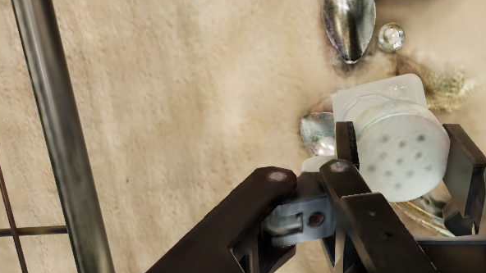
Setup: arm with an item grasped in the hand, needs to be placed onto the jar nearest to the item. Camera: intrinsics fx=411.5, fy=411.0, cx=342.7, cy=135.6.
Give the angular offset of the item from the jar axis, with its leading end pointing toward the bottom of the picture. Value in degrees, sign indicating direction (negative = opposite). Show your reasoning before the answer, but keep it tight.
Leading end at [393, 143]
10 mm back along its center line: [397, 153]
If it were straight, that would be at [391, 148]
The difference has a component of 5.4 px toward the bottom of the picture
At about 2.42 px/mm, that's 5.4 / 2.42 = 2.2 mm
Its back end leans asin(2.2 / 10) = 13° that way, so its leading end points toward the top of the picture
=> -13
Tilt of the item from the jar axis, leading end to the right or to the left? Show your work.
Leading end at [393, 143]
10 mm back along its center line: [397, 153]
If it were straight, that would be at [391, 148]
The difference has a component of 6.6 px to the right
At about 2.49 px/mm, that's 6.6 / 2.49 = 2.7 mm
Its back end leans asin(2.7 / 10) = 16° that way, so its leading end points to the left
=> Left
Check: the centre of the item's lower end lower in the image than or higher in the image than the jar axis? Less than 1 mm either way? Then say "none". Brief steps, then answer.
Leading end at [393, 143], jar at [372, 133]
Gap along the axis ≈ 9.8 mm
Pushed straight on, it lands at [395, 138]
Its miss has a component of 4.5 px toward the bottom of the picture
Scale that way ≈ 2.18 px/mm
Offset = 4.5 / 2.18 = 2.1 mm
=> Lower
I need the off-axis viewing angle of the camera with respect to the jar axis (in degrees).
13
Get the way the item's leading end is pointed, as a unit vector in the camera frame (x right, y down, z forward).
[-0.06, -0.40, 0.92]
